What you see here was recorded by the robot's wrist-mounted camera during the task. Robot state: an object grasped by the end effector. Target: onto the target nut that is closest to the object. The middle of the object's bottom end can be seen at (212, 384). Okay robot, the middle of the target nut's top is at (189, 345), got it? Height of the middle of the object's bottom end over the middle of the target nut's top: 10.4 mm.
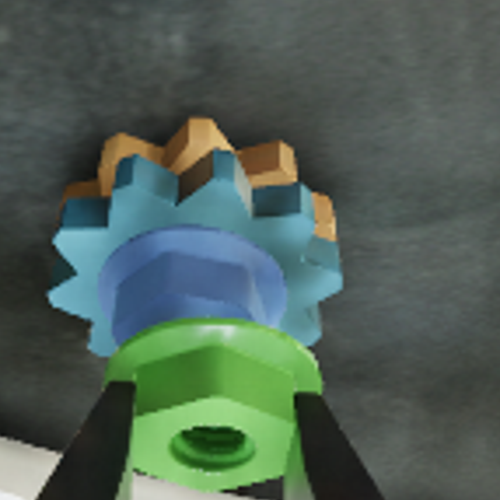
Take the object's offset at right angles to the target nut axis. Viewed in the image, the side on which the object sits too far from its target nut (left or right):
Right
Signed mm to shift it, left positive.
3.9 mm
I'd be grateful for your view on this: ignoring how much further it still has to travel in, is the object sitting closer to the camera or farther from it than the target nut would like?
closer
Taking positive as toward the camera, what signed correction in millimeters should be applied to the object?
-2.9 mm
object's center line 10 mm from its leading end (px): (212, 437)
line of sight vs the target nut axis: 50°
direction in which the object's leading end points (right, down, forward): [-0.04, -0.52, 0.85]
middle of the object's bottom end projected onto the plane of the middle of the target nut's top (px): (213, 335)
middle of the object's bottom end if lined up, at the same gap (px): (187, 394)
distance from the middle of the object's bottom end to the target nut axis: 4.9 mm
